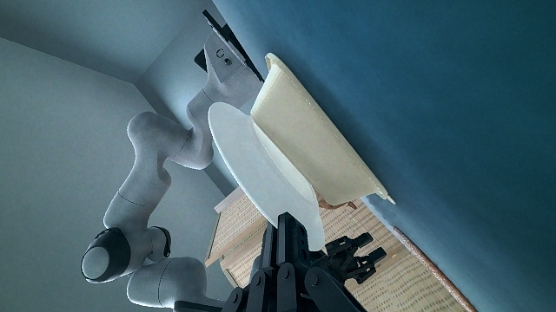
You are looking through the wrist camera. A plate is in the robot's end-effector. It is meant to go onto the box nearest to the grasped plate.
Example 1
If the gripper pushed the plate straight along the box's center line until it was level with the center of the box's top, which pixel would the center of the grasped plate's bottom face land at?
(290, 156)

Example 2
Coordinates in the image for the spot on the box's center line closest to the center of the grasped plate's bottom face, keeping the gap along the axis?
(286, 159)

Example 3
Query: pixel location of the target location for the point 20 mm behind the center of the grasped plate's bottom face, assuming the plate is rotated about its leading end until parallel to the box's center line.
(274, 169)

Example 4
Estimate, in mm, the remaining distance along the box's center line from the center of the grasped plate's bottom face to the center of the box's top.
6.1 mm

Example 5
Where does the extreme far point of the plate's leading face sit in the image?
(292, 154)

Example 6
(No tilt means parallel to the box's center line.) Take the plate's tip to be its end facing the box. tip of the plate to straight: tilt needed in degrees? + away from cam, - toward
+3°

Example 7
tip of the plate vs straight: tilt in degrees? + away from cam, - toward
-3°

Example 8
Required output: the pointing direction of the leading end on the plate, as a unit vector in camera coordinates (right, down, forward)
[0.78, -0.59, -0.21]

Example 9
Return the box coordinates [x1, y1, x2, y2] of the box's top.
[248, 115, 332, 209]

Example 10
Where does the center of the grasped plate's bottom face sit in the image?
(286, 159)

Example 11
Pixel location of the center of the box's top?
(290, 156)
